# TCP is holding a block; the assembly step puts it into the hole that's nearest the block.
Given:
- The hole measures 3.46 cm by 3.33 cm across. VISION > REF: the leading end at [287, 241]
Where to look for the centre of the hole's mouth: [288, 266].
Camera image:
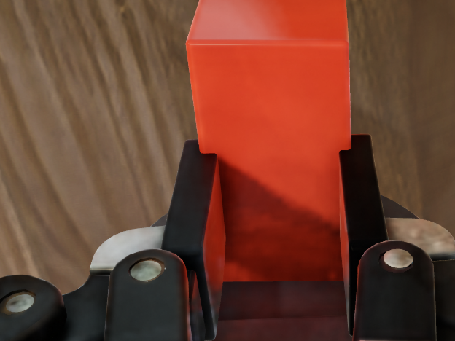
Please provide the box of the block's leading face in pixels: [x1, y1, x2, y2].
[215, 204, 354, 283]
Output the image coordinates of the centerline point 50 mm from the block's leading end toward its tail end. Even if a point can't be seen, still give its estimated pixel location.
[282, 42]
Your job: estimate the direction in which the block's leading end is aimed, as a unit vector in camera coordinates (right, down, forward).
[-0.02, 0.86, 0.52]
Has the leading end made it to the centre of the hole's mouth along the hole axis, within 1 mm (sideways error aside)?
No
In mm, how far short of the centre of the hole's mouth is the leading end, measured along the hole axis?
3 mm
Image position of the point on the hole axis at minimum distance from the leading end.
[288, 255]
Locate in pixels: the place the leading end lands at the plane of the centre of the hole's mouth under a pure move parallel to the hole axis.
[287, 252]
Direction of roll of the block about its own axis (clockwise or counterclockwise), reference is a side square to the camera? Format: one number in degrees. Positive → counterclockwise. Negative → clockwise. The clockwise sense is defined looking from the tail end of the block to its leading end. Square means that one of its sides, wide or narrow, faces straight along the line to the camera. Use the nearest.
-3
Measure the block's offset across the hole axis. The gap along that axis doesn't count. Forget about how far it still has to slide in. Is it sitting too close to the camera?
No
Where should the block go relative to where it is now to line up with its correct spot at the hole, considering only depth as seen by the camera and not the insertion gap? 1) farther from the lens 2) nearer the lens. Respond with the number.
2
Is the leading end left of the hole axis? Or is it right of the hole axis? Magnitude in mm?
0 mm
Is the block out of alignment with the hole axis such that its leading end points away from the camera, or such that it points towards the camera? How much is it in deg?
0°
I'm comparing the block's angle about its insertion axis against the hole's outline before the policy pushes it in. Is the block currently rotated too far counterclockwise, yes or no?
No.
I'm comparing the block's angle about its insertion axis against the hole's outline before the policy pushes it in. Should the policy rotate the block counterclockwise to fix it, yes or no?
Yes.
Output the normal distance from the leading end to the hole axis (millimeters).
5 mm
